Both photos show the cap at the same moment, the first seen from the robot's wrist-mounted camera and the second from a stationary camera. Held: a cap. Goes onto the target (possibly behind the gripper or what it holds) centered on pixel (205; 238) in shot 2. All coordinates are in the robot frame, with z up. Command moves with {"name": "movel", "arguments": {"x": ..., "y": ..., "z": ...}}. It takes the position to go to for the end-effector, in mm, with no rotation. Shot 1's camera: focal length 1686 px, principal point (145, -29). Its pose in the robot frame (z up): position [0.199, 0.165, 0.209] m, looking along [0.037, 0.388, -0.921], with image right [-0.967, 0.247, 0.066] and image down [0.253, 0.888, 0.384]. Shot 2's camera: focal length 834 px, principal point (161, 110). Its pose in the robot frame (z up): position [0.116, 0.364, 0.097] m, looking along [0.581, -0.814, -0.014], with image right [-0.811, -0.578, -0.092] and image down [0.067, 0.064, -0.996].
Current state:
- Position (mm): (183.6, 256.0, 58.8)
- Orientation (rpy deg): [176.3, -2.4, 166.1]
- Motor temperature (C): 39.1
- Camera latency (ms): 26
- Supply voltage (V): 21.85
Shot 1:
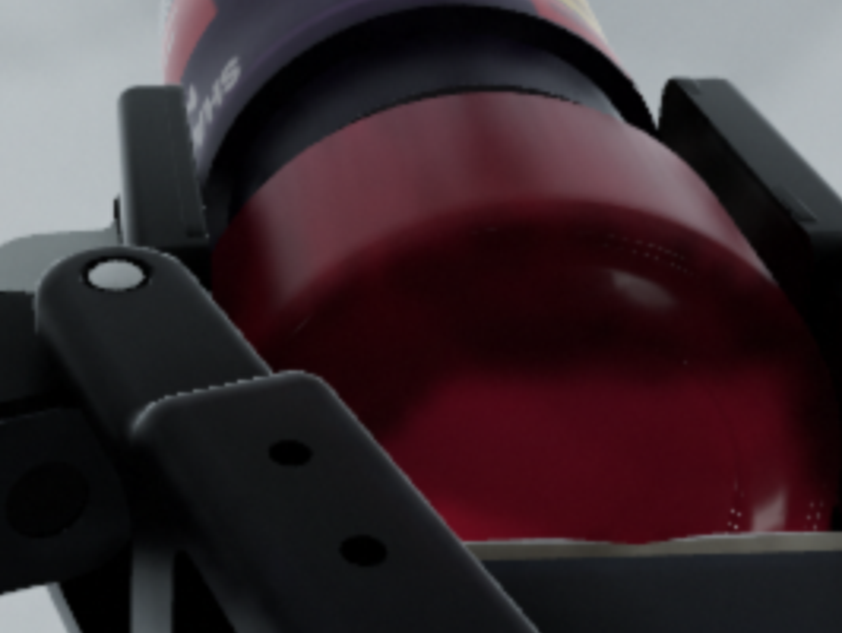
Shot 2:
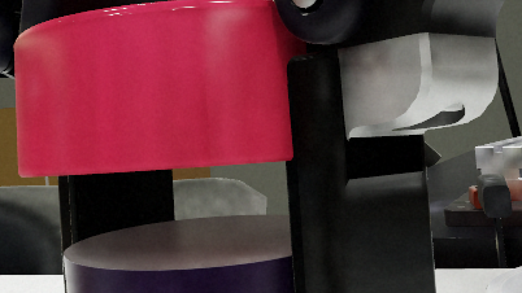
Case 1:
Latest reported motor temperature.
39.1 C
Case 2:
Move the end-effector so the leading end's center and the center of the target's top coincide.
{"name": "movel", "arguments": {"x": 181.7, "y": 256.3, "z": 47.9}}
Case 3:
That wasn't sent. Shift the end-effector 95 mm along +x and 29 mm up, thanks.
{"name": "movel", "arguments": {"x": 278.6, "y": 256.0, "z": 87.8}}
